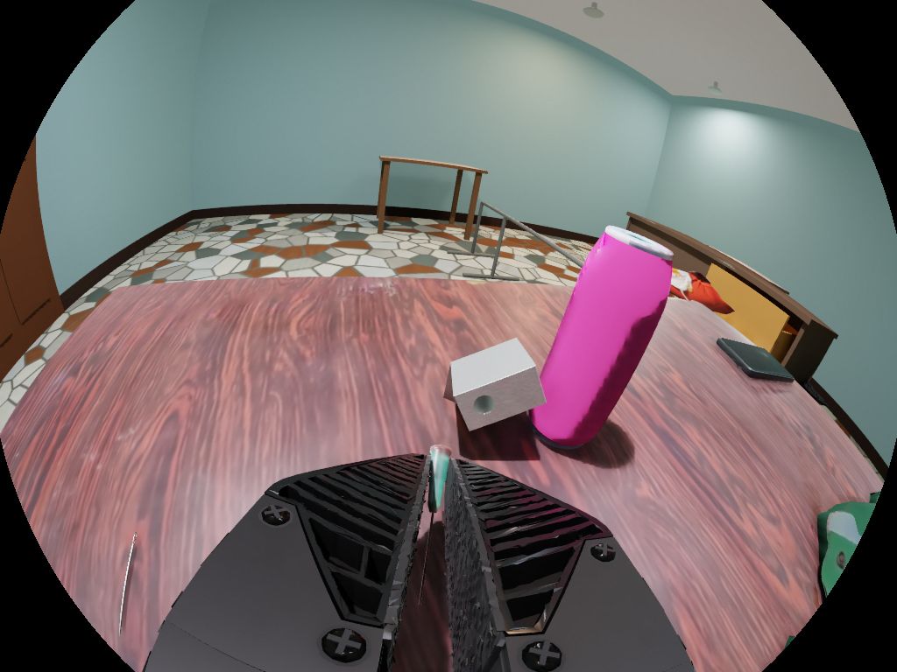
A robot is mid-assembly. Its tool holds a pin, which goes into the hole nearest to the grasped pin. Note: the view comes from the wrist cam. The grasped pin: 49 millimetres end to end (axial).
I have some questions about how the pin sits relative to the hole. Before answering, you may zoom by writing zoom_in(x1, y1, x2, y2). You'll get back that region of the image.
zoom_in(310, 380, 530, 600)
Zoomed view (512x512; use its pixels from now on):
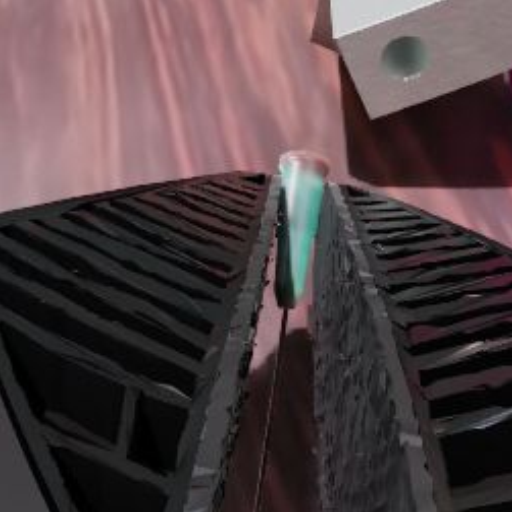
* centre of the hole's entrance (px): (406, 58)
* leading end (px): (304, 162)
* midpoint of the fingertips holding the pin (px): (298, 208)
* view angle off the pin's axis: 64°
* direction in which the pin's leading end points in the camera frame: [0.10, -0.68, 0.73]
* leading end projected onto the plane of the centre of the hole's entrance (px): (304, 58)

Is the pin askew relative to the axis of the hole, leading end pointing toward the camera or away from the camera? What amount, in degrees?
24° toward

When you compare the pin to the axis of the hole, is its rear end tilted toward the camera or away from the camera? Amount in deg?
24° away

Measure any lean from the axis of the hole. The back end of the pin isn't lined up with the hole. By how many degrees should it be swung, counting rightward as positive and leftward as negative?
+10°

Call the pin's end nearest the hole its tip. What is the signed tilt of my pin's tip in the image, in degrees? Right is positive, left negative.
10°

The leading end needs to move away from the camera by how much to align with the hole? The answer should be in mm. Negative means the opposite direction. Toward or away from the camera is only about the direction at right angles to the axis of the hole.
3

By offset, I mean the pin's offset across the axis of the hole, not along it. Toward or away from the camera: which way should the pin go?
Away from the camera
